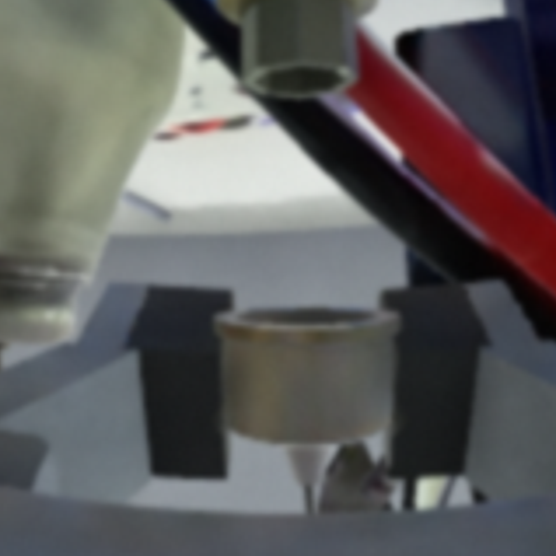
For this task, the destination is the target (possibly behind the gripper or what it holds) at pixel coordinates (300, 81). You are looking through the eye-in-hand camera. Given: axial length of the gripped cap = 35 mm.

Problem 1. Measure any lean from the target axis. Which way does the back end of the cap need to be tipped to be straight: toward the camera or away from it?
The back end needs to be tipped toward the camera.
